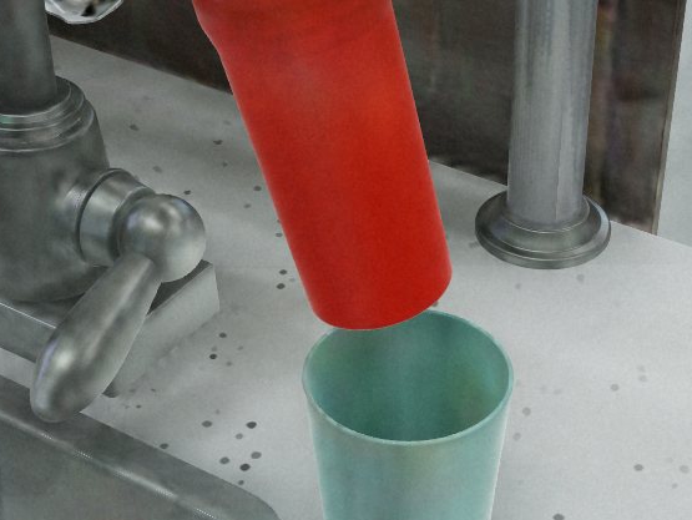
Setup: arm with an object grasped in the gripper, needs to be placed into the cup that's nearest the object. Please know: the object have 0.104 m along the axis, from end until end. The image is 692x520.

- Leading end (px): x=382, y=289

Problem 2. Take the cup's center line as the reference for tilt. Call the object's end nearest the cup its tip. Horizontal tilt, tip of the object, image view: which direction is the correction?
Left

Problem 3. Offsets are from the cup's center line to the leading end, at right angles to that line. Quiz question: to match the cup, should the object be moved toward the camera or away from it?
Away from it
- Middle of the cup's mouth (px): x=408, y=372
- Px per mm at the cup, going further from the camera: 2.8

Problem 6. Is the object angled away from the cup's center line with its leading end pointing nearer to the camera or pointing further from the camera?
Nearer

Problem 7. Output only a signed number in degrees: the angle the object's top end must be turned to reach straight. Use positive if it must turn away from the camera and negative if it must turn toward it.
-4
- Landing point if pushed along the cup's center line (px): x=383, y=393
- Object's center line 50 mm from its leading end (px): x=320, y=80
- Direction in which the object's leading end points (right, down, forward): [0.24, 0.81, 0.54]
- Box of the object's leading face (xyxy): [311, 248, 453, 334]
